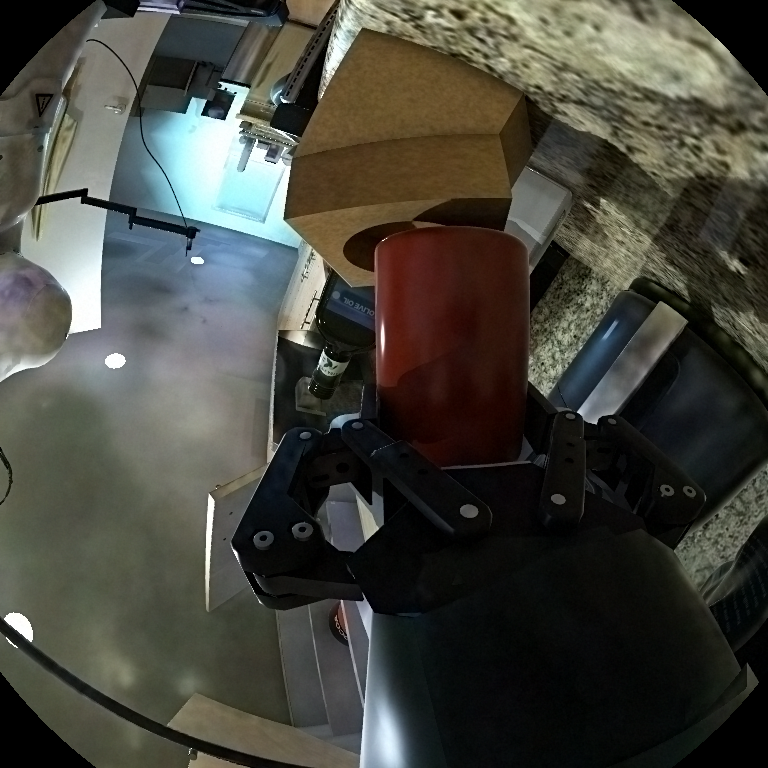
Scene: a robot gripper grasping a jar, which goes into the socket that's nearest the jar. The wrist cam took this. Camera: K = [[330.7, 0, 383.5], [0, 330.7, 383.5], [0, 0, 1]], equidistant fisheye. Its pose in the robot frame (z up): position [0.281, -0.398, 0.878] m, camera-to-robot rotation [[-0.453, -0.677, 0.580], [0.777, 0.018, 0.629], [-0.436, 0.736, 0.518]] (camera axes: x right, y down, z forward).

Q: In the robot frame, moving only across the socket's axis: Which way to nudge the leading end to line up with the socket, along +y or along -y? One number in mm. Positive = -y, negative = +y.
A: -5
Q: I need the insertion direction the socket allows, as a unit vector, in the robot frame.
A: [0.69, 0.00, -0.72]
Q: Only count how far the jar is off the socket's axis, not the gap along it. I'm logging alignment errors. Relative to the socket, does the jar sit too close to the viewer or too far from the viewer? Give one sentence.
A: It sits too close to the viewer.
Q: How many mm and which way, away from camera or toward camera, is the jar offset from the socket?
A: 26 mm toward the camera.
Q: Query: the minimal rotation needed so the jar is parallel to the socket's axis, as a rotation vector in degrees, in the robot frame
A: [6, -9, 6]
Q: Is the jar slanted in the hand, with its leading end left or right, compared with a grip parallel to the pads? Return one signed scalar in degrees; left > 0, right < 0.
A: 0
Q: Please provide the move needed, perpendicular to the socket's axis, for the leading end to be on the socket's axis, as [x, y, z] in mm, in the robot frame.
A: [24.2, 4.8, 23.3]
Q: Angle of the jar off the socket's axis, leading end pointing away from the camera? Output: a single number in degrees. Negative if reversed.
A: -13
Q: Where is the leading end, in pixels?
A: (451, 243)
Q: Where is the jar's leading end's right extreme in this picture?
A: (521, 246)
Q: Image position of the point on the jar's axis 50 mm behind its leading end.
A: (452, 349)
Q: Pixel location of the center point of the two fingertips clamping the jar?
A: (446, 393)
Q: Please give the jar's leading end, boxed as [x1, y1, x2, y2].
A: [377, 223, 523, 257]
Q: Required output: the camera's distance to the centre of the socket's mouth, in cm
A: 18.8 cm
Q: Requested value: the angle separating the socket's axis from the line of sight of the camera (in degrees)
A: 66 degrees
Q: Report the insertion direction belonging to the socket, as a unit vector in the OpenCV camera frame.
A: [0.00, -1.00, 0.03]
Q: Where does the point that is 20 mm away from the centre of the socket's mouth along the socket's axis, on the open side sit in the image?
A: (410, 286)
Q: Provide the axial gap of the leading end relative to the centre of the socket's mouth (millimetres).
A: 7 mm
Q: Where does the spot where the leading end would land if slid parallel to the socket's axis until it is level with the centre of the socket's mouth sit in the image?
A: (450, 230)
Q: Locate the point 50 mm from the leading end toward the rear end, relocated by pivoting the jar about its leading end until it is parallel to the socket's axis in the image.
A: (455, 348)
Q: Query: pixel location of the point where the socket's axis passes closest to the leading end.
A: (409, 265)
